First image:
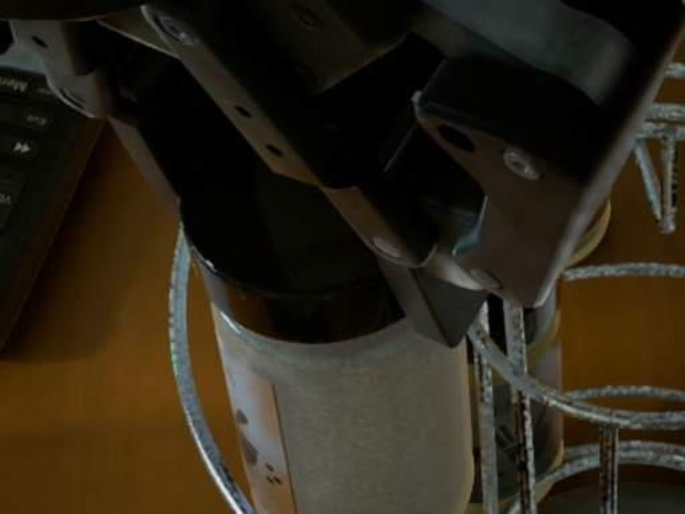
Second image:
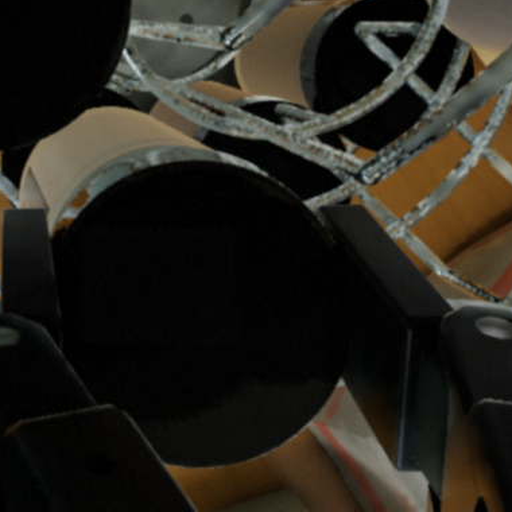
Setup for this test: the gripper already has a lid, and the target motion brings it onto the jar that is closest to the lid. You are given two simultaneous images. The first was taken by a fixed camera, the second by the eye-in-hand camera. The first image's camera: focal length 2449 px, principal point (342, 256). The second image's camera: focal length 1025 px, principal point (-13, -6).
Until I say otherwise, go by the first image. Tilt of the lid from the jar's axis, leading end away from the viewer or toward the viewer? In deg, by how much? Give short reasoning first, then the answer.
If it were straight, the lid would be seen about 37° from end-on
It's seen about 38° from end-on
Its rear end leans 38 - 37 = 1° away from the viewer, so its leading end points toward the viewer
Final answer: 1 degree toward
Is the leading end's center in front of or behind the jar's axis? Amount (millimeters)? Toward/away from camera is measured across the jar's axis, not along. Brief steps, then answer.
The first image: leading end at (327, 230), jar at (331, 257)
The second image: leading end at (184, 290), jar at (171, 274)
Let g be the gap along the axis, d the offset away from the first image's camera, and s the offset to the right in the first image
s ≈ 0.0 mm
In the first image it looks 4.4 mm out along the axis: 0.59 g + 0.81 d = 4.4
In the second image it looks 3.1 mm out along the axis: 0.31 g - 0.95 d - 0.07 s = 3.1
Solving: g = 8.2 mm, d = -0.6 mm
Final answer: 0.6 mm in front
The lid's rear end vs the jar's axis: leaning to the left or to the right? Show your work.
Leading end at (327, 230)
10 mm back along its center line: (318, 193)
If it were straight, that would be at (322, 194)
The difference has a component of 3.4 px to the left
At about 6.25 px/mm, that's 3.4 / 6.25 = 0.5 mm
Its rear end leans asin(0.5 / 10) = 3° that way, so its leading end points to the right
Final answer: left
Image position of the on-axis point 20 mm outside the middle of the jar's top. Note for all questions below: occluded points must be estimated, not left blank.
(320, 185)
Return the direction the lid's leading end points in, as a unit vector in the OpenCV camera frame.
[0.14, 0.59, 0.79]
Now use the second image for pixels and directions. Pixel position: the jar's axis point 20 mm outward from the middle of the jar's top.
(199, 310)
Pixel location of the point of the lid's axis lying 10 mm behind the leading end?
(195, 310)
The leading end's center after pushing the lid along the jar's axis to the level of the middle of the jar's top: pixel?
(173, 276)
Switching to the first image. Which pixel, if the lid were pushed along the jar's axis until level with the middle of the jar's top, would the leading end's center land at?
(332, 260)
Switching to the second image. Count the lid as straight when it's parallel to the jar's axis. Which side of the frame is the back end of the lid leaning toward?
Left
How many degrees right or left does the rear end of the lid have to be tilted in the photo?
3° right.
